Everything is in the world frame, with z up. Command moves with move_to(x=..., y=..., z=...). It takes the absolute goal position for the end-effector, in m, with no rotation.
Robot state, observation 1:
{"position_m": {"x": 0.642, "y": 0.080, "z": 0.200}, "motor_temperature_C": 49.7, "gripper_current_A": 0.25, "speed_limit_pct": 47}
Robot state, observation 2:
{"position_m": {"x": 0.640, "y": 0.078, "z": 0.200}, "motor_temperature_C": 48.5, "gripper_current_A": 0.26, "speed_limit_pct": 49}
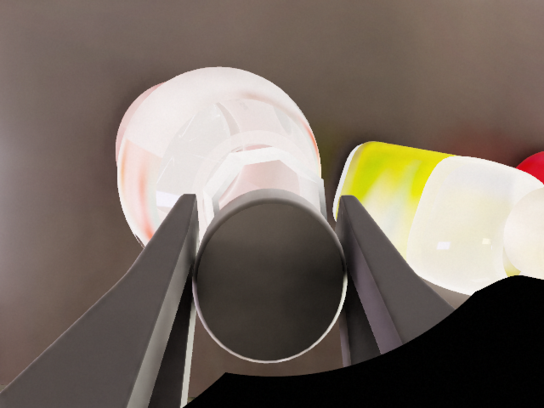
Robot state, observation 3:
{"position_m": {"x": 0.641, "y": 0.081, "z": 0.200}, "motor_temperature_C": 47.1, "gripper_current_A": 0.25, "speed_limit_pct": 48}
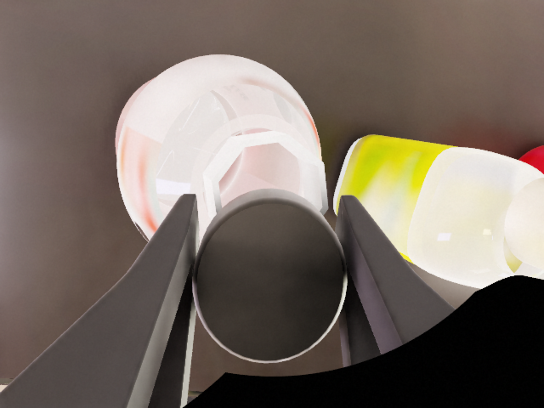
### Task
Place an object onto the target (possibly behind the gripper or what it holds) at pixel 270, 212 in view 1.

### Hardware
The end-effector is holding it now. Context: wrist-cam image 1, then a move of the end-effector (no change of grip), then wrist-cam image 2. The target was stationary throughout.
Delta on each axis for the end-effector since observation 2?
{"x": 0.001, "y": 0.003, "z": 0.000}
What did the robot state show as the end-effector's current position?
{"x": 0.641, "y": 0.081, "z": 0.200}
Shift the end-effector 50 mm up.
move_to(x=0.641, y=0.081, z=0.250)
